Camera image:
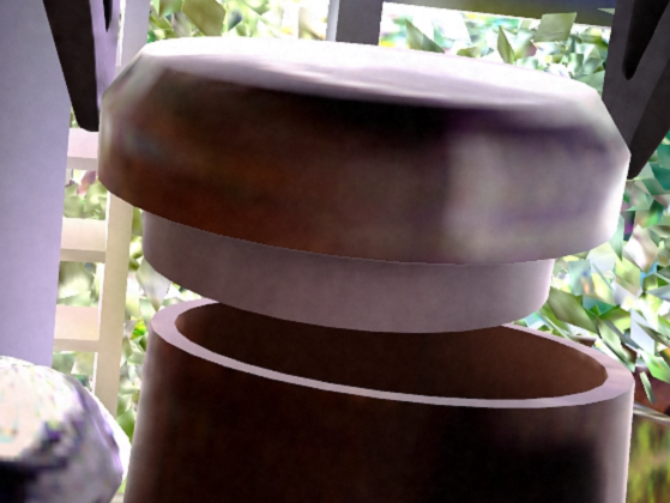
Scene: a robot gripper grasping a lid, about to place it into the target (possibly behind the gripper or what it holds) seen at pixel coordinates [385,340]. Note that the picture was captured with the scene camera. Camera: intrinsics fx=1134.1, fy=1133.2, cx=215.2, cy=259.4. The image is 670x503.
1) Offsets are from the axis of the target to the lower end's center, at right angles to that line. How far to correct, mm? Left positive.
-8.6 mm
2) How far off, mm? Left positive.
8.6 mm
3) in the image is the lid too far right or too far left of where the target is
too far left
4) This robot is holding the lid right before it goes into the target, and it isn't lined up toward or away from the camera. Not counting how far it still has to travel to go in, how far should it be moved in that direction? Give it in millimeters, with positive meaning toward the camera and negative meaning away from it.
-5.1 mm
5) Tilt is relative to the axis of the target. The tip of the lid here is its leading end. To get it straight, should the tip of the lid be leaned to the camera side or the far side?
Lean it 9° to the camera side.
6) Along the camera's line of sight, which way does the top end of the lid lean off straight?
Toward the camera
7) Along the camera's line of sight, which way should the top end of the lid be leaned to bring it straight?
Away from the camera
